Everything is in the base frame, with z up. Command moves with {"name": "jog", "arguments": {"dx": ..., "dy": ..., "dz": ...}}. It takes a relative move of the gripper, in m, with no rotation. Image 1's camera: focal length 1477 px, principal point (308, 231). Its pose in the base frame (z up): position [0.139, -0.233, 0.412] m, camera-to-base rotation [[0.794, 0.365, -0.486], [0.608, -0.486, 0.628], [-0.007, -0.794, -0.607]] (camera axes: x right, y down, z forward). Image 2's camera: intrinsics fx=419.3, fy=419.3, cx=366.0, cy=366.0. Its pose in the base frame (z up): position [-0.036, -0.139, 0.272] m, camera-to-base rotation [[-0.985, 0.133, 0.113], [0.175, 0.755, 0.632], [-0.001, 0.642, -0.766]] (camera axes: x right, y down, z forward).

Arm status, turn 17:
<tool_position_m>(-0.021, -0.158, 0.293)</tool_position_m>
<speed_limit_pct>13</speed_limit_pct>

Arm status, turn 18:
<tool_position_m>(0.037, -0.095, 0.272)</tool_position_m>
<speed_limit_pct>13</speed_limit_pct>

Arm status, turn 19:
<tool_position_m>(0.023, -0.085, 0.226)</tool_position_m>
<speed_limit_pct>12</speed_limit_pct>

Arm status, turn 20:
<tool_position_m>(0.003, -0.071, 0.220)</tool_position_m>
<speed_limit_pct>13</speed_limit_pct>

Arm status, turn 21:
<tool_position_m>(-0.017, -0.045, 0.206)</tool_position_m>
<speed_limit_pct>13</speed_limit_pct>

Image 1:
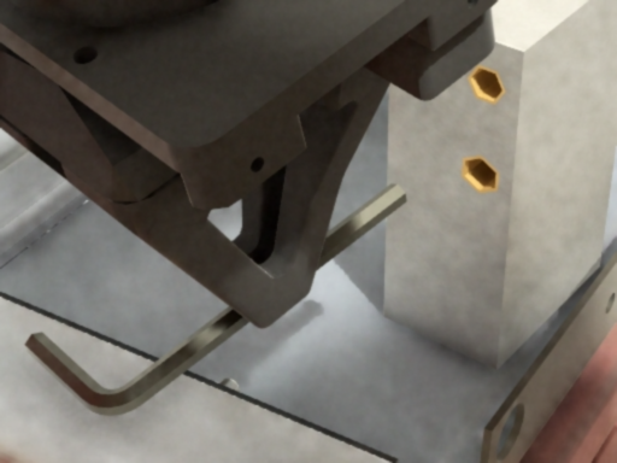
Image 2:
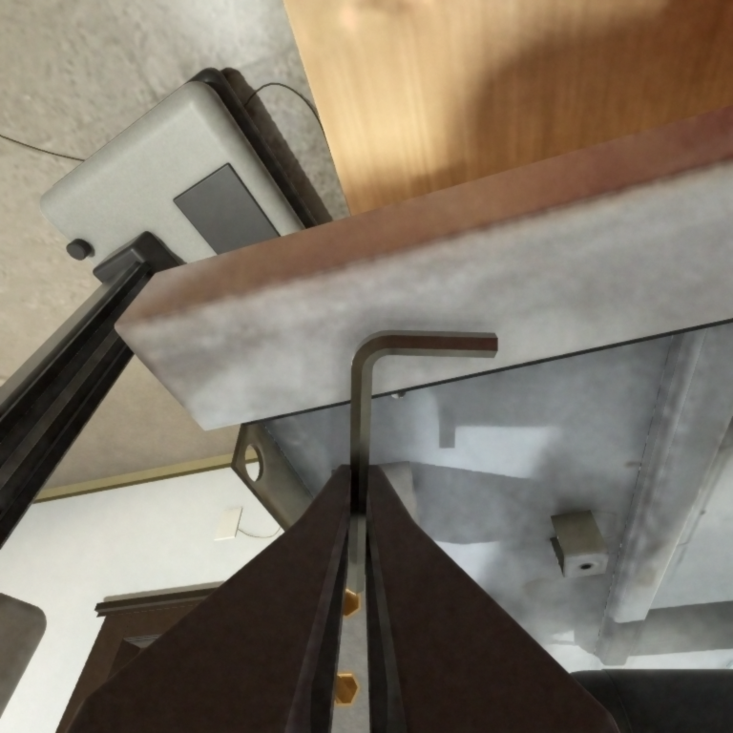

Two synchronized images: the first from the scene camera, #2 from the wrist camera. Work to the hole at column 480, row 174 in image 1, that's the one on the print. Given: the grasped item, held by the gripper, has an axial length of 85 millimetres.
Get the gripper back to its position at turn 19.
{"name": "jog", "arguments": {"dx": 0.040, "dy": -0.040, "dz": 0.020}}

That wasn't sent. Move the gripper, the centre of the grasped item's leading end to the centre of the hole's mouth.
{"name": "jog", "arguments": {"dx": 0.008, "dy": 0.022, "dz": -0.004}}
